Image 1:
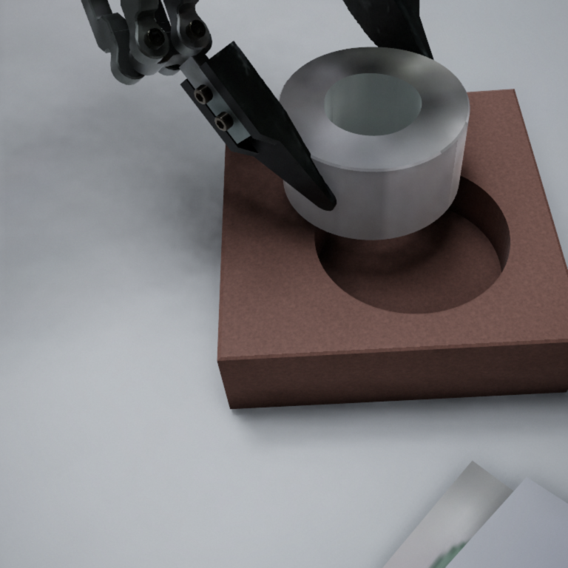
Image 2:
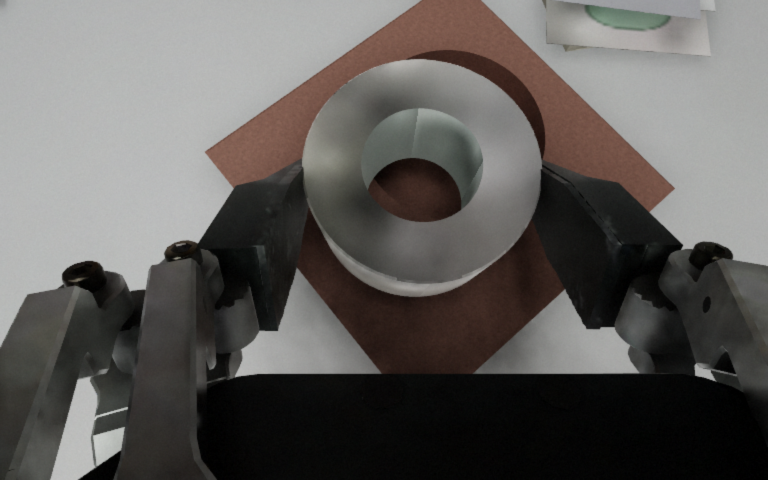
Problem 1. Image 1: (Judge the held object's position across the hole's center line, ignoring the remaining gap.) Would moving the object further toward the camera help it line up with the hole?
Yes

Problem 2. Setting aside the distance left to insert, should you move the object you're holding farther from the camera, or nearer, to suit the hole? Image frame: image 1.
Nearer

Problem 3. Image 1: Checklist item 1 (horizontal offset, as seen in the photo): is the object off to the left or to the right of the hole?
Left

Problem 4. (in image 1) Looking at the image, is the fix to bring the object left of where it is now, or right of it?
The fix is to bring it right.
